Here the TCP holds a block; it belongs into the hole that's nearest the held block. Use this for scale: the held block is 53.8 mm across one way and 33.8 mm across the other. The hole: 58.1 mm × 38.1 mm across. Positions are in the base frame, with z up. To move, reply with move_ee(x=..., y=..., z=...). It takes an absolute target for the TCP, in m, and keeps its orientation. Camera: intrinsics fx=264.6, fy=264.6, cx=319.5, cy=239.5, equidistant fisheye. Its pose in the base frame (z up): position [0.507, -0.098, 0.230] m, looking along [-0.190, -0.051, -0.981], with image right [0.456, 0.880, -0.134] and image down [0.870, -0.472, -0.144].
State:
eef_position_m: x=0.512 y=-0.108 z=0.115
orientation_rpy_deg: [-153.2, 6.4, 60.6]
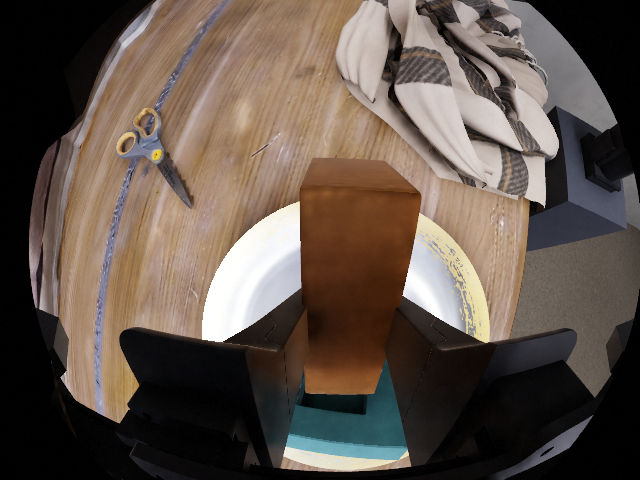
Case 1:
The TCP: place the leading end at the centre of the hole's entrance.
move_ee(x=0.523, y=-0.115, z=0.104)

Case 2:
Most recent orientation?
[-153.2, 6.4, 60.6]
